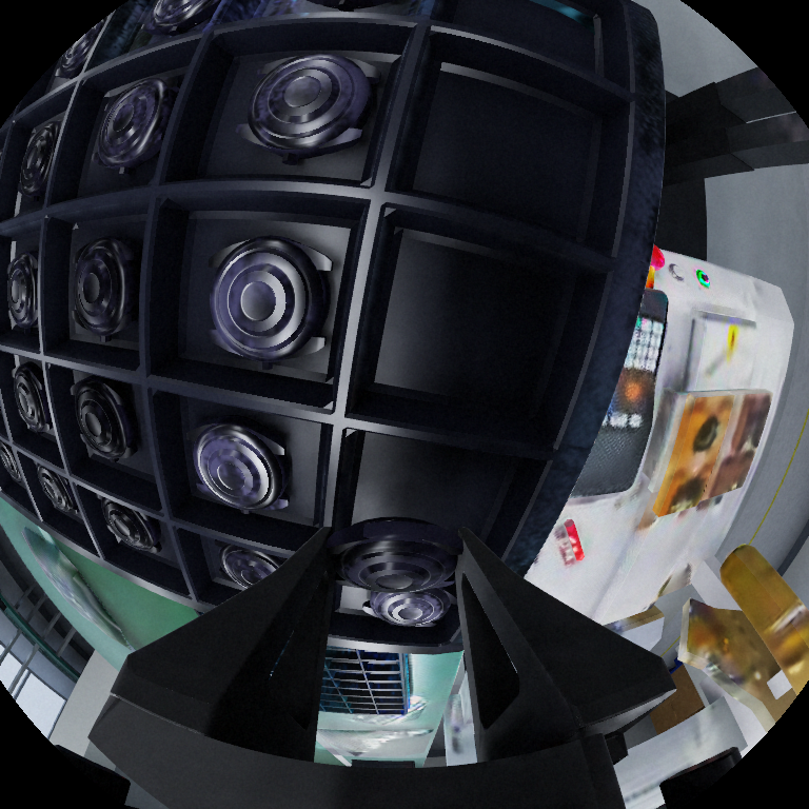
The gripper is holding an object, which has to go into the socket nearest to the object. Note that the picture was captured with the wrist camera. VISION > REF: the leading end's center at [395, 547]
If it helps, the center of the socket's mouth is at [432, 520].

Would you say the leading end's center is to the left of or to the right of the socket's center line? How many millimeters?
left, 13 mm

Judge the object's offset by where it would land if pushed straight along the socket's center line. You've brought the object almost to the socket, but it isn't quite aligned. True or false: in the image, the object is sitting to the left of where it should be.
True

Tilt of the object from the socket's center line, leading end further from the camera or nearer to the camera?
nearer

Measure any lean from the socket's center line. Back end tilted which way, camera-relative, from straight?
Away from the camera.

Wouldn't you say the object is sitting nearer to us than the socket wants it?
No
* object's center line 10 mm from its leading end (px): [394, 574]
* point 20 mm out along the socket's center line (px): [437, 563]
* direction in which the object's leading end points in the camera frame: [-0.01, -0.59, 0.80]
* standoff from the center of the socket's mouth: 9 mm
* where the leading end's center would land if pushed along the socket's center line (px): [395, 528]
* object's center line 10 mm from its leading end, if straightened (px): [394, 570]
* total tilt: 15 degrees
